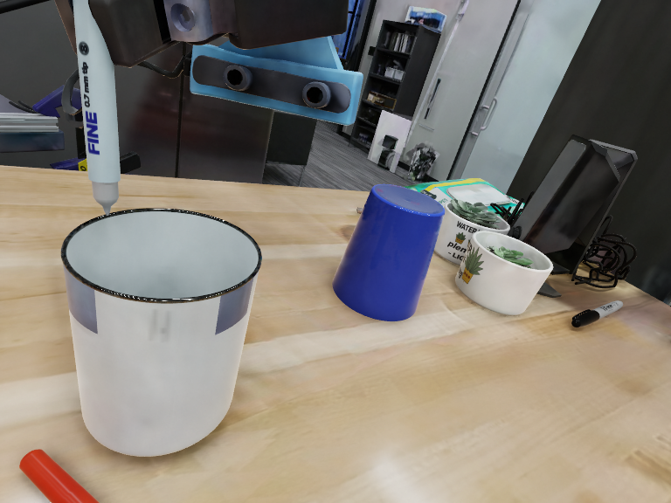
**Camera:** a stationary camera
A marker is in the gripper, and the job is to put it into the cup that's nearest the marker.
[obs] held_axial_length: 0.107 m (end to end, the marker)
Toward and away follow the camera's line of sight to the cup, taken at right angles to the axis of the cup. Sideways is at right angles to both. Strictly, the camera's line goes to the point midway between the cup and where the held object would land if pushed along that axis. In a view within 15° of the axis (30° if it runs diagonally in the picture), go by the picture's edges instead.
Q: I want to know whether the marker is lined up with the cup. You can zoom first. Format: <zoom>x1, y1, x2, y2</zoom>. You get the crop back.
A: <zoom>0, 90, 410, 500</zoom>
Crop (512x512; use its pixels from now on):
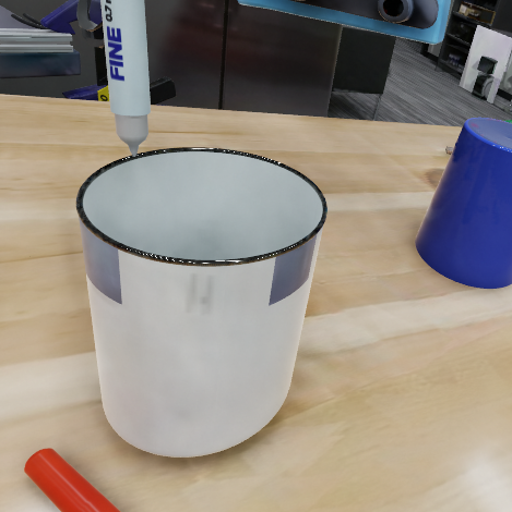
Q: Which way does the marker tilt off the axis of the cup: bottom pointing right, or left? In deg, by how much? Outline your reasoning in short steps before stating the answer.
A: Bottom at (134, 156)
30 mm back along its center line: (126, 60)
If it were straight, that would be at (131, 62)
The difference has a component of 5.4 px left
At about 4.07 px/mm, that's 5.4 / 4.07 = 1.3 mm
Its upper end leans asin(1.3 / 30) = 2° that way, so its bottom points right
Answer: Right, 2°
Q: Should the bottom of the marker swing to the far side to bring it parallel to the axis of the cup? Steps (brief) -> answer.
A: If it were straight, the marker would be seen about 64° from end-on
It's seen about 69° from end-on
Its upper end leans 69 - 64 = 5° to the far side, so its bottom points to the near side
Answer: Yes
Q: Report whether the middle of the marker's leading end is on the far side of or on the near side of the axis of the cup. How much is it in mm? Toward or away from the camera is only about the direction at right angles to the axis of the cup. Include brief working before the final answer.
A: Bottom at (134, 156), cup at (214, 195)
Gap along the axis ≈ 6.7 mm
Pushed straight in, it lands at (134, 175)
Its miss has a component of 18.1 px to the far side
Scale that way ≈ 1.48 px/mm
Offset = 18.1 / 1.48 = 12.2 mm
Answer: Far side, 12.2 mm
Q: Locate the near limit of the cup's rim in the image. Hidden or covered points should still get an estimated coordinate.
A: (222, 260)
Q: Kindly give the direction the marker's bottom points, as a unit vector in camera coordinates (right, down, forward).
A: [-0.17, 0.90, 0.40]
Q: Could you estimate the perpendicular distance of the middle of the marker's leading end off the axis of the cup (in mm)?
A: 26.1 mm
